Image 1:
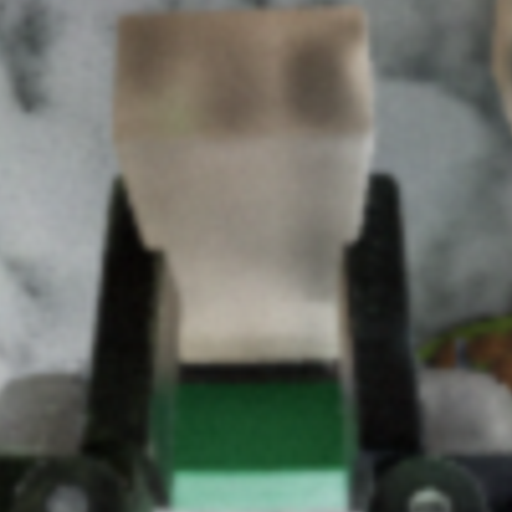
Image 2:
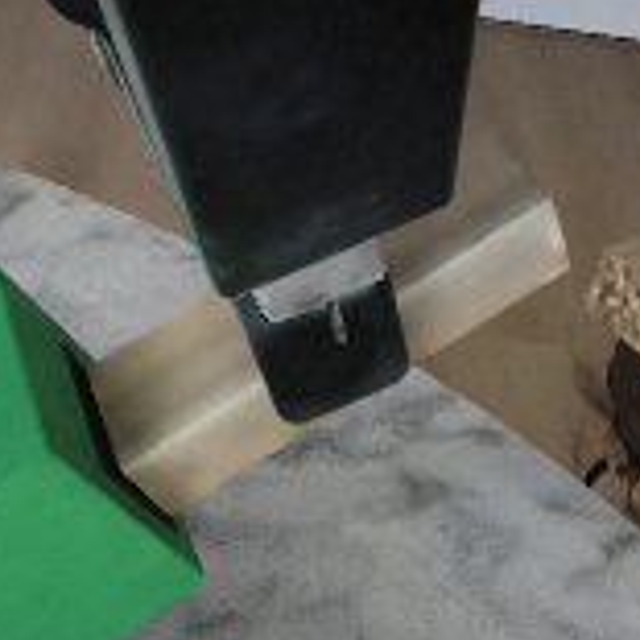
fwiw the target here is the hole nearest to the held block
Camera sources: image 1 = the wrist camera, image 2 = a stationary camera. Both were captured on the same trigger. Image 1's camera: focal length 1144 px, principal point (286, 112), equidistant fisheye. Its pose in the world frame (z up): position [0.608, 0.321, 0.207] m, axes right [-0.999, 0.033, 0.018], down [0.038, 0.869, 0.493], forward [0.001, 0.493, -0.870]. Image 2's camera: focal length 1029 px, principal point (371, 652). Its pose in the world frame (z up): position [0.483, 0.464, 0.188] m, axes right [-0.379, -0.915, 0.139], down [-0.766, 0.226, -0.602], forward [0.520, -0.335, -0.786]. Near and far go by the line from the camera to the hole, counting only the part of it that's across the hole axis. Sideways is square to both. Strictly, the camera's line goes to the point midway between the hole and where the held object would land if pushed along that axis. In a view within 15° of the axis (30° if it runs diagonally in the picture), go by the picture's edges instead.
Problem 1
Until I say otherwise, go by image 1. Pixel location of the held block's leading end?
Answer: (259, 317)
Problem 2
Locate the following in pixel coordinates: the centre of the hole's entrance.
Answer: (244, 319)
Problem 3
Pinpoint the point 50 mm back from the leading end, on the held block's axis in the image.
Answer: (249, 182)
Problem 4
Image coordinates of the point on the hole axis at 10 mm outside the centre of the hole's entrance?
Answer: (242, 301)
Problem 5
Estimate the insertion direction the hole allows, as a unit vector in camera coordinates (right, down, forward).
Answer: [0.00, 0.44, 0.90]
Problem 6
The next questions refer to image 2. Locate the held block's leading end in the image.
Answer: (126, 443)
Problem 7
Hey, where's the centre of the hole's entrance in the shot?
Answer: (119, 437)
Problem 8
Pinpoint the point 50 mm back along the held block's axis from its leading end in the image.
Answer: (385, 278)
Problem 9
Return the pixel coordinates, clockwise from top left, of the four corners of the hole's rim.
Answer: (68, 354), (130, 413), (170, 520), (105, 466)
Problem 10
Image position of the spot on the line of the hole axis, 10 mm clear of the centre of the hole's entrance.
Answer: (167, 404)
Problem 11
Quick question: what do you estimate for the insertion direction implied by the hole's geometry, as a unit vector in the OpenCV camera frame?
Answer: [-0.84, 0.52, 0.18]
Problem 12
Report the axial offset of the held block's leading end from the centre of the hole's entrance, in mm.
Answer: 1 mm
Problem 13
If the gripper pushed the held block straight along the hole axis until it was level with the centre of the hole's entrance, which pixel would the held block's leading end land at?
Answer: (122, 446)
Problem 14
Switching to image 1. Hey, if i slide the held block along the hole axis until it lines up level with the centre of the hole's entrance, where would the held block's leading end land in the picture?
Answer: (259, 319)
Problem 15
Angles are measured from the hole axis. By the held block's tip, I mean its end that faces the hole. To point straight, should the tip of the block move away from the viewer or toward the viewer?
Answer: away
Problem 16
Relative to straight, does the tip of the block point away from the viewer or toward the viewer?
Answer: toward
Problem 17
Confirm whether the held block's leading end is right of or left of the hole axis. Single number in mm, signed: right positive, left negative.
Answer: 2
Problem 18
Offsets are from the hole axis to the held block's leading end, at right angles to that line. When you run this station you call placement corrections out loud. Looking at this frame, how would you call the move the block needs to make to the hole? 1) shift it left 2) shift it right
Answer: 1
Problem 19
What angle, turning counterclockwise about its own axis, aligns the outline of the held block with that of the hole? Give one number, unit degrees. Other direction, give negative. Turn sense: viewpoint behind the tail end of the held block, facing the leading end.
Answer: -1
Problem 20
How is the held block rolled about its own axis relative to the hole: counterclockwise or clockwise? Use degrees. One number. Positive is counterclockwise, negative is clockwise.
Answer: 1
